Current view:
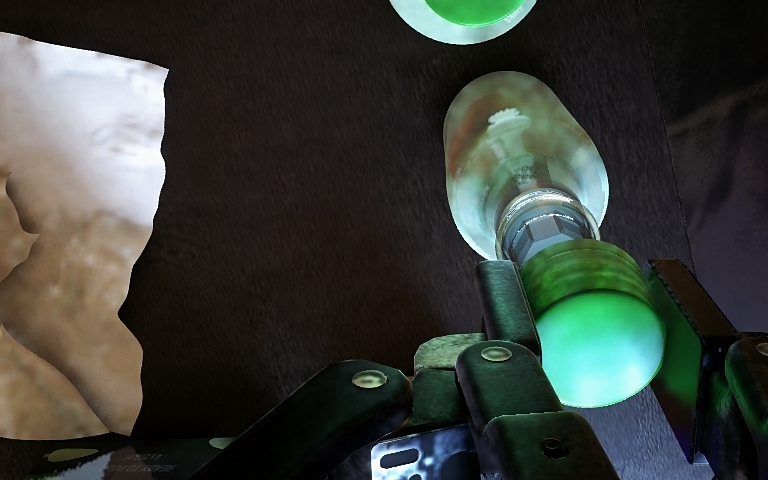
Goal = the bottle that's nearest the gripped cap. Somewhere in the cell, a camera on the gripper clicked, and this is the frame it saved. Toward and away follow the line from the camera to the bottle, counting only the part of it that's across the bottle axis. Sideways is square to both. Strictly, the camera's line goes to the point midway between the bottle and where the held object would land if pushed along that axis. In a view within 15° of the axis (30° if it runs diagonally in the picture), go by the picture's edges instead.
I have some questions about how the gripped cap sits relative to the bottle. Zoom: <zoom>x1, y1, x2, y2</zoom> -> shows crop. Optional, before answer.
<zoom>430, 120, 730, 420</zoom>
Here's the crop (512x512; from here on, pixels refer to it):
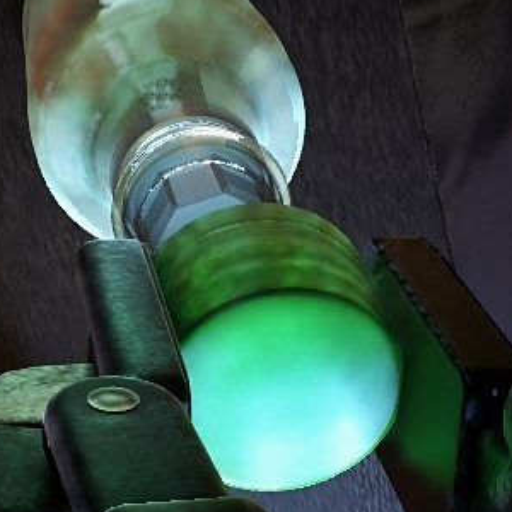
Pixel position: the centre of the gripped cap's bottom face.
(249, 302)
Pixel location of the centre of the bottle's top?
(218, 256)
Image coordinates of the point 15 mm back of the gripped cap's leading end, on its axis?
(275, 380)
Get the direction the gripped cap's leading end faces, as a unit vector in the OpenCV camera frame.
[0.02, -0.48, 0.88]
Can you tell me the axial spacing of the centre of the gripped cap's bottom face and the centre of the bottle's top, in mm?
32.7 mm
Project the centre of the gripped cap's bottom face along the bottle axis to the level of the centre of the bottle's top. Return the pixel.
(211, 207)
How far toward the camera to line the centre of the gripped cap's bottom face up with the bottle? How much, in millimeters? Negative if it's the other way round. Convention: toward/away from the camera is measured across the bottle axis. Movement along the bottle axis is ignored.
-6.8
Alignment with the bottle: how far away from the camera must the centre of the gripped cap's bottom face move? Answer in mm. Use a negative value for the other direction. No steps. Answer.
6.8
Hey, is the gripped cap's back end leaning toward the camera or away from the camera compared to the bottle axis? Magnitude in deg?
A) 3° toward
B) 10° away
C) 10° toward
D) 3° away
B
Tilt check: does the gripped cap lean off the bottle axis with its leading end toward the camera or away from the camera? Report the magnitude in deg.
Toward, 10°
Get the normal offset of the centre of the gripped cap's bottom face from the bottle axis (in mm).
7.0 mm
